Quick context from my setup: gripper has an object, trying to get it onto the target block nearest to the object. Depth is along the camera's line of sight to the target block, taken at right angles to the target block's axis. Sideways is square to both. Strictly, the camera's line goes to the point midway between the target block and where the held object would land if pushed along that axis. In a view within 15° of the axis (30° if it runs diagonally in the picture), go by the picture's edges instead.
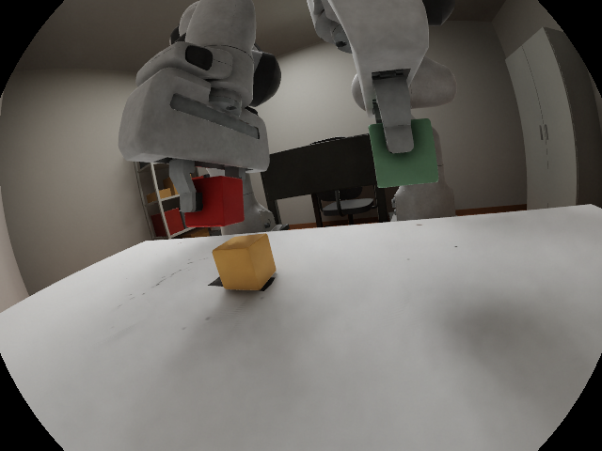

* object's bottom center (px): (215, 224)
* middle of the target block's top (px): (239, 241)
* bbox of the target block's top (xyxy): [210, 232, 267, 250]
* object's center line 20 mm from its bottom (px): (214, 205)
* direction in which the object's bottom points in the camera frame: [0.04, 0.99, 0.12]
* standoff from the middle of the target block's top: 24.8 mm
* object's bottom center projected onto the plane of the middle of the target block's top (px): (222, 246)
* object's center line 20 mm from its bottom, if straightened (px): (211, 205)

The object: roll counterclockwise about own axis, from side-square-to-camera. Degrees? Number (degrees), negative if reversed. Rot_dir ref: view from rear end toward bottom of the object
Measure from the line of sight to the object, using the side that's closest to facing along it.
-32

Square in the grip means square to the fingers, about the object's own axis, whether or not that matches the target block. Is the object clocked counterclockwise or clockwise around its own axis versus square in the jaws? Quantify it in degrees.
10 degrees counterclockwise

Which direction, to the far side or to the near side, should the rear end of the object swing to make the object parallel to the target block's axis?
near side

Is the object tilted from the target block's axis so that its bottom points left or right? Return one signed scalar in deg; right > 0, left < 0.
-11

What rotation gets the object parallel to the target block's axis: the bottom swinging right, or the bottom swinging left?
right

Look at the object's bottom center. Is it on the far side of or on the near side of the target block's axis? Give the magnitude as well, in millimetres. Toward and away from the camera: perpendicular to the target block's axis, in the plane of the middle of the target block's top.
Can't tell exactly from this view: somewhere between 5.0 mm to the near side and 13.0 mm to the far side. A closer look or another angle would help.

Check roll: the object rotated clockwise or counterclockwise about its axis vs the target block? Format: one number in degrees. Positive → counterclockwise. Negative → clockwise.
7
